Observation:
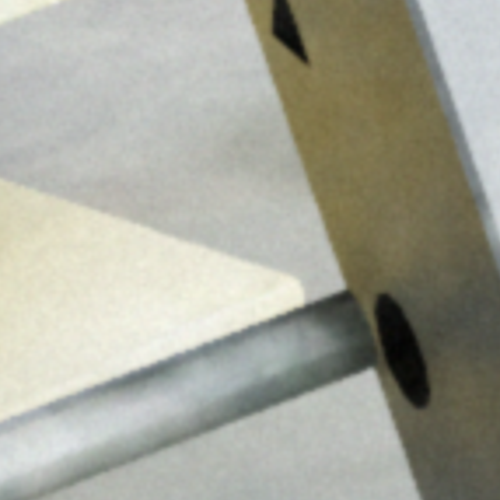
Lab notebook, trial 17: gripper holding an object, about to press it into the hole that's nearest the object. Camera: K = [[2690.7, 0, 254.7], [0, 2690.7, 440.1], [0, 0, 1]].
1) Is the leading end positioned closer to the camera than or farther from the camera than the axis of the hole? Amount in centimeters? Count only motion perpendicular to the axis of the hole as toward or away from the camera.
0.17 cm farther
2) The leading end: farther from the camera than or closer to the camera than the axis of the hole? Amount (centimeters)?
0.17 cm farther
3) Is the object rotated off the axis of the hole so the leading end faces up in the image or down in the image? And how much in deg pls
1° up
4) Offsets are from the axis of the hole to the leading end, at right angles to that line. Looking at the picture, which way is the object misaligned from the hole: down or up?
Up
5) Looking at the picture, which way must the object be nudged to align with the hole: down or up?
Down
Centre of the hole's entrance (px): [401, 351]
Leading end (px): [359, 328]
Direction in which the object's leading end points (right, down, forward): [0.91, -0.36, 0.21]
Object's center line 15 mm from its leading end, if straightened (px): [156, 403]
